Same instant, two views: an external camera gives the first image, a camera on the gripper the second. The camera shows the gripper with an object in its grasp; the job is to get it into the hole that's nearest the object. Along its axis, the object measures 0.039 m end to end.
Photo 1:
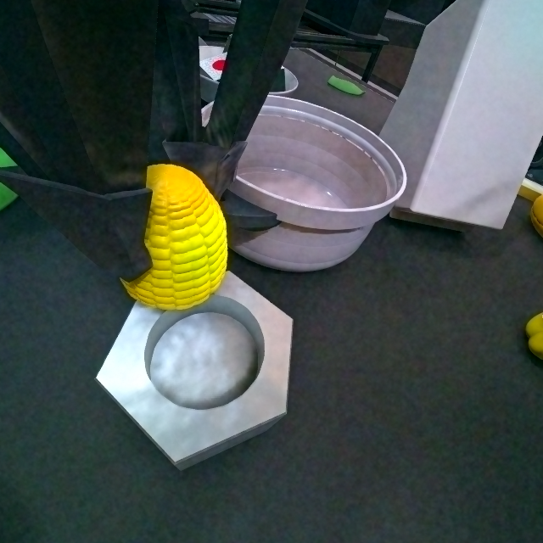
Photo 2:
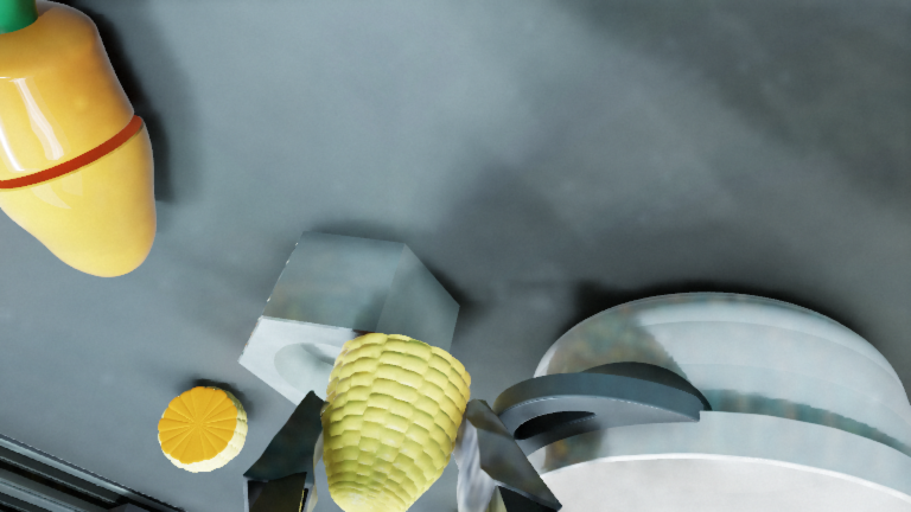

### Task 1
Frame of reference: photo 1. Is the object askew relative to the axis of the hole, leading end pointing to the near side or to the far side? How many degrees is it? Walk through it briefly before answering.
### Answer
Leading end at [176, 267]
30 mm back along its center line: [170, 202]
If it were straight, that would be at [169, 202]
The difference has a component of 0.0 px to the far side
At about 2.25 px/mm, that's 0.0 / 2.25 = 0.0 mm
Its back end leans asin(0.0 / 30) = 0° that way
Answer: 0°

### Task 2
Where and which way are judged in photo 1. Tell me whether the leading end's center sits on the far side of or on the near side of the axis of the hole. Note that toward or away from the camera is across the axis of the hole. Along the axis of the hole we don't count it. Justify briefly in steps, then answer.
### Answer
Photo 1: leading end at [176, 267], hole at [208, 344]
Photo 2: leading end at [405, 370], hole at [335, 378]
Let g be the gap along the axis, d the offset away from photo 1's camera, and s the offset to the right in photo 1
s ≈ -9.6 mm
In photo 1 it looks 27.3 mm out along the axis: 0.39 g + 0.91 d + 0.12 s = 27.3
In photo 2 it looks -7.8 mm out along the axis: 0.9 g - 0.27 d + 0.34 s = -7.8
Solving: g = 3.8 mm, d = 29.6 mm
Answer: far side

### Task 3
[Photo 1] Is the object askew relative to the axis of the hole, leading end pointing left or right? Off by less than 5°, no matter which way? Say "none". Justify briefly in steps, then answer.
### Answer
Leading end at [176, 267]
30 mm back along its center line: [170, 202]
If it were straight, that would be at [169, 202]
The difference has a component of 1.0 px right
At about 3.74 px/mm, that's 1.0 / 3.74 = 0.3 mm
Its back end leans asin(0.3 / 30) = 1° that way, so its leading end points left
Answer: none
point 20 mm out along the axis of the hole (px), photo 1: [210, 314]
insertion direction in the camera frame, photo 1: [-0.21, 0.61, 0.76]
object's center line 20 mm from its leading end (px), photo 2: [386, 439]
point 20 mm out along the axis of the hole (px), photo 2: [313, 439]
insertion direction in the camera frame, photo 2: [0.19, -0.74, 0.64]
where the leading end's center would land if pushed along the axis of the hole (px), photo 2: [408, 357]
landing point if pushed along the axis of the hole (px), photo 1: [177, 274]
